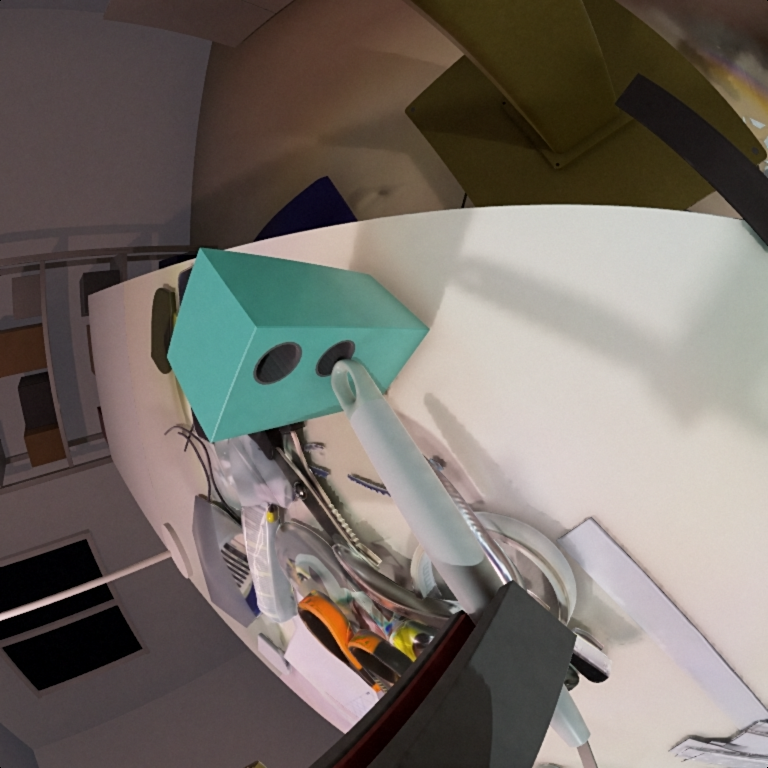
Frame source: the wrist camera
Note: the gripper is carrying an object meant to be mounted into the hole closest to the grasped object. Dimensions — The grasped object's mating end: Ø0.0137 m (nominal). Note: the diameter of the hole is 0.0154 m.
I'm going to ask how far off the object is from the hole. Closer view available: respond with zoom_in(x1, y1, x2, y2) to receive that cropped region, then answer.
zoom_in(290, 270, 490, 470)
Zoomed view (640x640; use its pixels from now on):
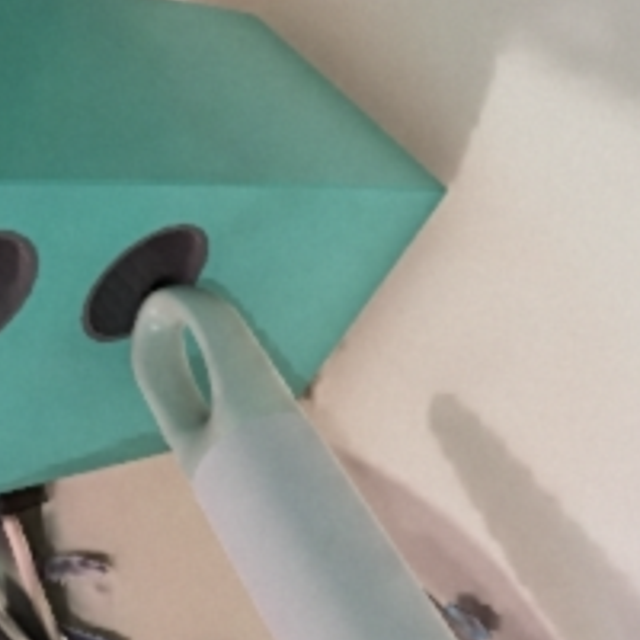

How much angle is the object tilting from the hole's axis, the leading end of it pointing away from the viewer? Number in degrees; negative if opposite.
15

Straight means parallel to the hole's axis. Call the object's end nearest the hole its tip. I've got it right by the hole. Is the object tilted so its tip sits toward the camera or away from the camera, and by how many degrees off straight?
Tip away from the camera, 15°

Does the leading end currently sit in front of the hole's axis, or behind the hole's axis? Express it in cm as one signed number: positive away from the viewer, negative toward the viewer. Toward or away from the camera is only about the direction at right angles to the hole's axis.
0.2

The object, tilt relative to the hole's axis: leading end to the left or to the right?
right

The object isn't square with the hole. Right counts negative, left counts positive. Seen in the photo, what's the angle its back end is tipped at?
8°

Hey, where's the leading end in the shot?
x=160, y=303

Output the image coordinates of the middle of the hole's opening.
x=146, y=284

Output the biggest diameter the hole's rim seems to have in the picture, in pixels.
140 px

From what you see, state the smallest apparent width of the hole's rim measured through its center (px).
68 px

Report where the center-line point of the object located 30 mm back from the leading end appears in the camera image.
x=279, y=501

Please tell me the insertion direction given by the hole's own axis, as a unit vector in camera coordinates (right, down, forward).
[-0.63, -0.69, 0.36]

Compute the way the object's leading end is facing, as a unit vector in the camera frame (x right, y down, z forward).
[-0.45, -0.66, 0.60]

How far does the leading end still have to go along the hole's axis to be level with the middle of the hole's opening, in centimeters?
0.2 cm

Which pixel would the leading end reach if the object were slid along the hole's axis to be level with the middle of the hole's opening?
x=150, y=291
